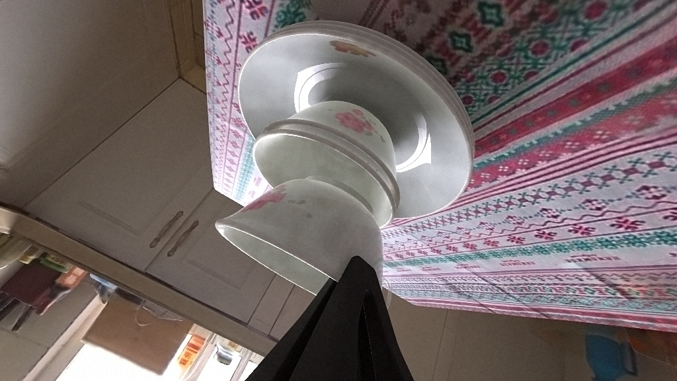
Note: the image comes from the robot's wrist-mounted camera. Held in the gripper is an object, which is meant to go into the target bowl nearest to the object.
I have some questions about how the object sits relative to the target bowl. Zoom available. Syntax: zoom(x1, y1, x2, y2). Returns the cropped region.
zoom(150, 0, 520, 370)
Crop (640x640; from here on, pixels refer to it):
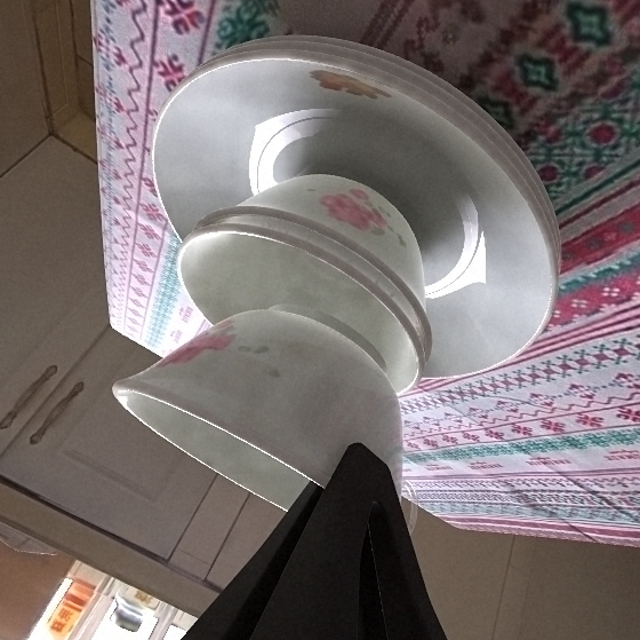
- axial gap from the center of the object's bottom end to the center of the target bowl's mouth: 4.1 mm
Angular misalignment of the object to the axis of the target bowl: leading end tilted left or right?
right
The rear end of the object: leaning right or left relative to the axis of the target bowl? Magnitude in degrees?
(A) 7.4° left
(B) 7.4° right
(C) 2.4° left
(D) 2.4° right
C
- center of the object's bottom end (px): (323, 348)
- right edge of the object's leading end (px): (383, 382)
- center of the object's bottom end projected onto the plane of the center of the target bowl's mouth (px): (328, 340)
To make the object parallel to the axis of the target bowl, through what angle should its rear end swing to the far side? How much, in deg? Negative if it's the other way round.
-1.5
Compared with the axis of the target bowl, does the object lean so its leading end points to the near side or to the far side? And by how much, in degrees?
near side, 1.5°
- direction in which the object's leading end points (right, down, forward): [0.44, -0.78, 0.45]
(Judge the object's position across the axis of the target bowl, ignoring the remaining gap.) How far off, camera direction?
5.3 mm too close to the camera.
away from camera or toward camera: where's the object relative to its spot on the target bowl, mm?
toward camera, 5.3 mm
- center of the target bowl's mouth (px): (293, 328)
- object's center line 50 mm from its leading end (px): (259, 465)
